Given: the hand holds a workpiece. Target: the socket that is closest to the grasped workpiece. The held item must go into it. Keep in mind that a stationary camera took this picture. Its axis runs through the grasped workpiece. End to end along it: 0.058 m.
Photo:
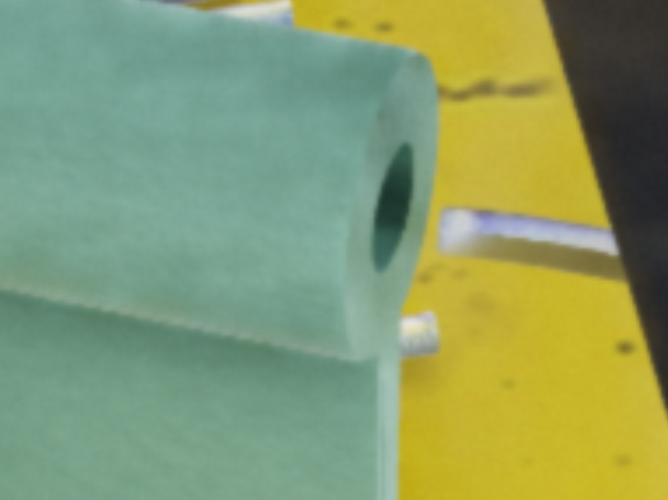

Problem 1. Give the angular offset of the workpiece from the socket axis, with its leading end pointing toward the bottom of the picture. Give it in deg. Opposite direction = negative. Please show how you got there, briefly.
Leading end at (435, 228)
10 mm back along its center line: (581, 256)
If it were straight, that would be at (579, 256)
The difference has a component of 0.0 px toward the top of the picture
At about 15.08 px/mm, that's 0.0 / 15.08 = 0.0 mm
Its back end leans asin(0.0 / 10) = 0° that way
Answer: 0

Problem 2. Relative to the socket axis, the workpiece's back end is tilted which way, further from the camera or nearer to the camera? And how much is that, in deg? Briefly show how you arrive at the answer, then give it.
Leading end at (435, 228)
10 mm back along its center line: (581, 256)
If it were straight, that would be at (579, 256)
The difference has a component of 3.5 px further from the camera
At about 2.81 px/mm, that's 3.5 / 2.81 = 1.2 mm
Its back end leans asin(1.2 / 10) = 7° that way, so its leading end points nearer to the camera
Answer: Further, 7 degrees

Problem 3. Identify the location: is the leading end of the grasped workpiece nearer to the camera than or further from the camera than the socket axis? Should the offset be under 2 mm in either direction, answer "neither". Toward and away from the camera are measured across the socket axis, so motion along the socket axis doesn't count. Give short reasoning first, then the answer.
Leading end at (435, 228), socket at (393, 207)
Gap along the axis ≈ 2.8 mm
Pushed straight in, it lands at (395, 220)
Its miss has a component of 4.9 px further from the camera
Scale that way ≈ 3.66 px/mm
Offset = 4.9 / 3.66 = 1.3 mm
Answer: neither
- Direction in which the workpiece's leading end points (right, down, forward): [-0.98, -0.20, 0.09]
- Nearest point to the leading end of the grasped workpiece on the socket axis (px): (433, 215)
